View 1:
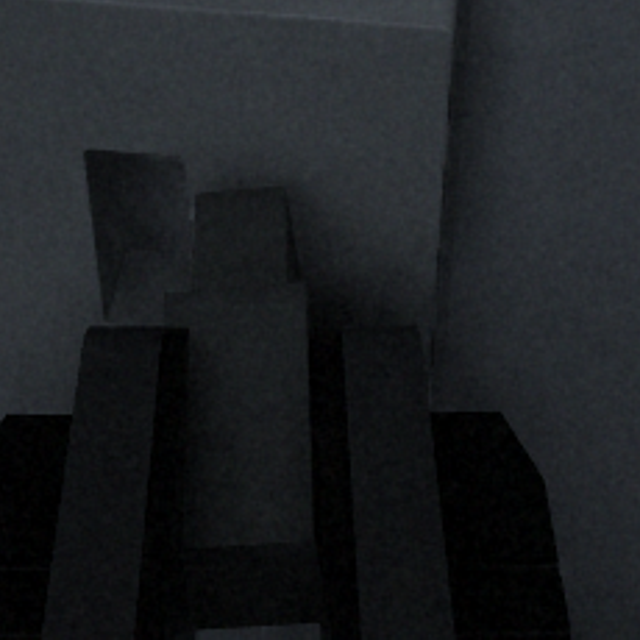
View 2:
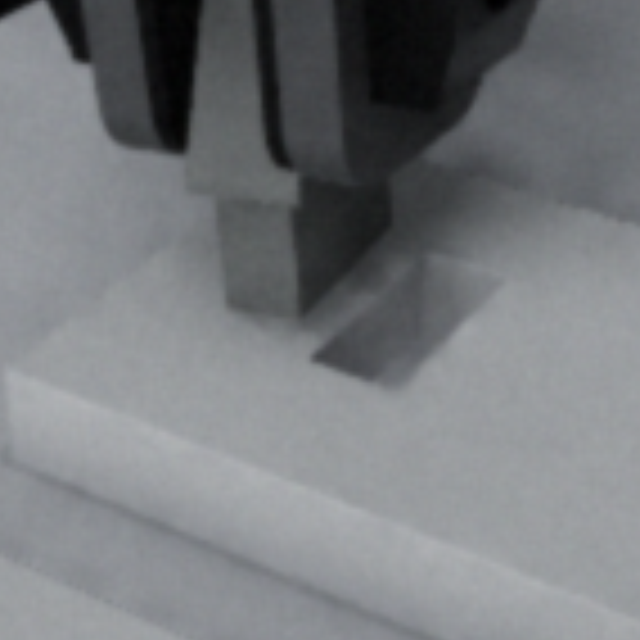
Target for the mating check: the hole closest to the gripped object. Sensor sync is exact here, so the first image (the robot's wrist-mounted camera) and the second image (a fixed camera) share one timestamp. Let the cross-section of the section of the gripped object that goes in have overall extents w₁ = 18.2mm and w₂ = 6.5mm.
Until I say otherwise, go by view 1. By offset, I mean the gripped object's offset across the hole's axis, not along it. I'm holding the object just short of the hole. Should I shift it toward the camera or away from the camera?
I should shift it away from the camera.
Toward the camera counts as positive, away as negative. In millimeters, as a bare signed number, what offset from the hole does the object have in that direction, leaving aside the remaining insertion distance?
2.1
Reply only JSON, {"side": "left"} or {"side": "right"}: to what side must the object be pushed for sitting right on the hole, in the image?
{"side": "left"}
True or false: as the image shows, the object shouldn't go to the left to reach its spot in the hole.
False
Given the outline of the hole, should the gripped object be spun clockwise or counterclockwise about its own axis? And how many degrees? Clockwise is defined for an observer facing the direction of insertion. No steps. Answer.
Clockwise, 6.0°
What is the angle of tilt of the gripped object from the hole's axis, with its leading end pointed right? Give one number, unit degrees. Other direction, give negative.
-8.3
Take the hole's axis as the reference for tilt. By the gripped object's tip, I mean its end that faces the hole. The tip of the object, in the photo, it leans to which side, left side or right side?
left
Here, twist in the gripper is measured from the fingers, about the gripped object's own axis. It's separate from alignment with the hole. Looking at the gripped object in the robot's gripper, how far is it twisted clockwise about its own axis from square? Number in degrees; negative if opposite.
-6.3
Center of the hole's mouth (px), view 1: (142, 247)
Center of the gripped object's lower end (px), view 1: (257, 272)
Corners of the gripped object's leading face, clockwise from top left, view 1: (195, 193), (285, 185), (312, 345), (231, 351)
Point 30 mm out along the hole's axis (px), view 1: (40, 601)
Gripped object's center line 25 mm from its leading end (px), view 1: (253, 579)
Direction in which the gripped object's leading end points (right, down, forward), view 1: [0.01, -0.62, 0.79]
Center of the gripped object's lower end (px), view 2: (312, 265)
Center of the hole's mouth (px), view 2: (411, 316)
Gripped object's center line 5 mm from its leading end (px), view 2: (307, 209)
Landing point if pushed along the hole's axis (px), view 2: (312, 282)
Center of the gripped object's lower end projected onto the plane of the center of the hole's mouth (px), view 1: (260, 257)
